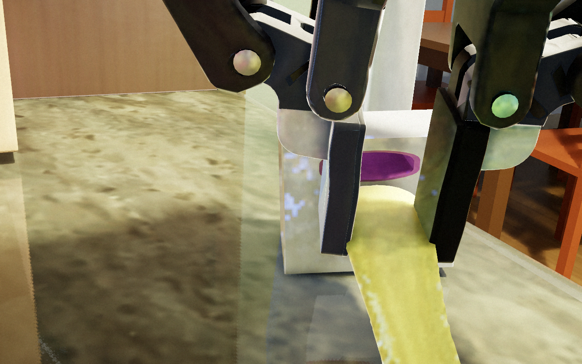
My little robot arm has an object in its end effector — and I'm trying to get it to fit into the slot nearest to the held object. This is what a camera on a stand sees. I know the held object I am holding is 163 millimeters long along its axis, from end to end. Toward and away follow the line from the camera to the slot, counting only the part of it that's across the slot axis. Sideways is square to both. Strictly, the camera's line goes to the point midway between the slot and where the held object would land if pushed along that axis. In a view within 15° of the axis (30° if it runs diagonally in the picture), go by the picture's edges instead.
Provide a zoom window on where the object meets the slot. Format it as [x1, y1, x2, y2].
[180, 50, 490, 360]
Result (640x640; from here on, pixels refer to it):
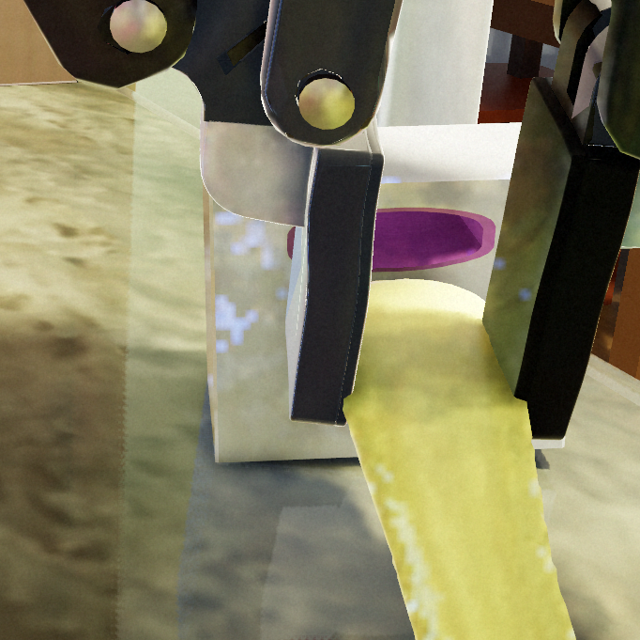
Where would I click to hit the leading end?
(398, 285)
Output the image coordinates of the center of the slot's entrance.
(391, 240)
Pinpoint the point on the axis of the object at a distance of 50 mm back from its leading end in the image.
(461, 451)
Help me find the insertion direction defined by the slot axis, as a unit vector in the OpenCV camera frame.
[-0.06, -0.36, 0.93]
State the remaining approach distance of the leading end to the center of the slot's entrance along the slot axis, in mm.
10.0 mm
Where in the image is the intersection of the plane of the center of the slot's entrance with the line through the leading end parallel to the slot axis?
(386, 260)
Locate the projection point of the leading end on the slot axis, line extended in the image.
(404, 263)
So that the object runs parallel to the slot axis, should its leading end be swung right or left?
left
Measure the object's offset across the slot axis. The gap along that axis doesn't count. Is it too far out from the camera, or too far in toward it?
Too far out from the camera, 2.6 mm.
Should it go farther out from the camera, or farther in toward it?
Farther in toward the camera, 2.6 mm.
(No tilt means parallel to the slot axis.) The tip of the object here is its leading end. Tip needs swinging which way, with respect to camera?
Toward the camera.
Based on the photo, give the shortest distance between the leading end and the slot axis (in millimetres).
3.4 mm
